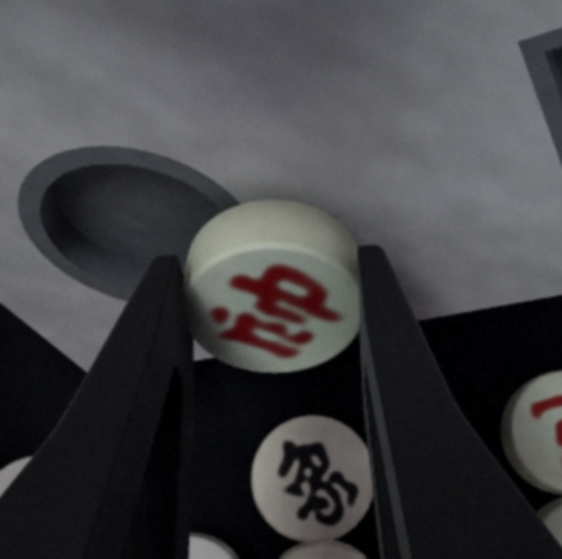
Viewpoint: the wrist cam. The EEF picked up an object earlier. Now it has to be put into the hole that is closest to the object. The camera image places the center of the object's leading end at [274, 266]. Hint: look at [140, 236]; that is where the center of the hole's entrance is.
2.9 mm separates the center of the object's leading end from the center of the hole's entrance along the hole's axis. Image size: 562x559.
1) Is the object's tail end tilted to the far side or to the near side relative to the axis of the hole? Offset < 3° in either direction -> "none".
near side
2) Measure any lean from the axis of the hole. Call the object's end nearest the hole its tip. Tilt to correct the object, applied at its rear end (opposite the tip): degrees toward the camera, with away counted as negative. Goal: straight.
-11°
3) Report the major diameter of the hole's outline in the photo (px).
205 px
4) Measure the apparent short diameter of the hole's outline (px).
122 px
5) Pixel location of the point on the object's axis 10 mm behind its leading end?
[273, 312]
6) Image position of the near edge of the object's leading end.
[295, 198]
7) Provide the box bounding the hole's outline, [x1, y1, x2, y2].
[39, 164, 238, 295]
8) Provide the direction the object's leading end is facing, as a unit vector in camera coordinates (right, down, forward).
[-0.01, -0.68, 0.73]
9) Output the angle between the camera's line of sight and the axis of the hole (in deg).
53°
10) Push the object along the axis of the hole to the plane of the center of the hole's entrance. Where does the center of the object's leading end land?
[277, 251]
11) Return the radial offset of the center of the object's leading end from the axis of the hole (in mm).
21.5 mm
